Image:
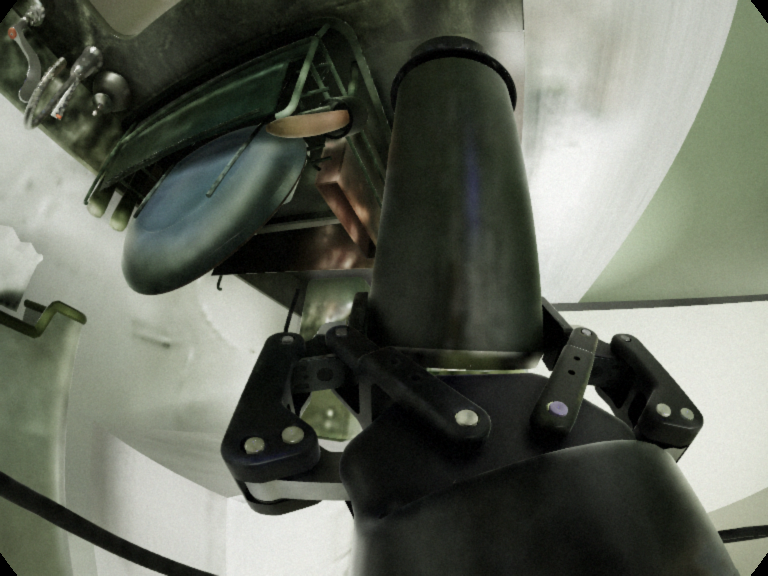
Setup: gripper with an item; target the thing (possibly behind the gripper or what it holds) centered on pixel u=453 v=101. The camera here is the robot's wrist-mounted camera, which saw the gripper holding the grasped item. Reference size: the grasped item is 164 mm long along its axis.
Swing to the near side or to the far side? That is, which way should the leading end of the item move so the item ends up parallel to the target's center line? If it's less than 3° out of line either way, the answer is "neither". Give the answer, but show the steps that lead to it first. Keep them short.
Leading end at (453, 98)
50 mm back along its center line: (456, 161)
If it were straight, that would be at (458, 150)
The difference has a component of 11.7 px to the far side
At about 1.27 px/mm, that's 11.7 / 1.27 = 9.2 mm
Its tail end leans asin(9.2 / 50) = 11° that way, so its leading end points to the near side
Final answer: Far side
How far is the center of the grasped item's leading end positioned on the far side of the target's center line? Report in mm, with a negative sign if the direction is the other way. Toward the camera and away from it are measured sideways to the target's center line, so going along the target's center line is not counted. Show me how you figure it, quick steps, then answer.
Leading end at (453, 98), target at (453, 101)
Gap along the axis ≈ 9.4 mm
Pushed straight in, it lands at (452, 91)
Its miss has a component of 10.6 px to the near side
Scale that way ≈ 1.18 px/mm
Offset = 10.6 / 1.18 = 9.0 mm
Final answer: -9.0
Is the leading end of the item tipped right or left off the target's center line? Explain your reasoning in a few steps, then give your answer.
Leading end at (453, 98)
50 mm back along its center line: (456, 161)
If it were straight, that would be at (458, 150)
The difference has a component of 2.4 px left
At about 1.82 px/mm, that's 2.4 / 1.82 = 1.3 mm
Its tail end leans asin(1.3 / 50) = 1° that way, so its leading end points right
Final answer: Right
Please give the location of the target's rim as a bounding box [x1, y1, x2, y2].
[393, 50, 513, 144]
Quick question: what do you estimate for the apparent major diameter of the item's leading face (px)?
111 px
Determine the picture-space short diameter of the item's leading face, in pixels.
75 px
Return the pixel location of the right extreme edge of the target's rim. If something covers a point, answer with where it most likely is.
(513, 100)
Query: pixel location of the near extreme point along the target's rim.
(447, 49)
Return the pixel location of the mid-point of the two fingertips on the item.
(448, 301)
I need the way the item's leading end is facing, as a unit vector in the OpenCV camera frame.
[0.07, -0.98, 0.19]
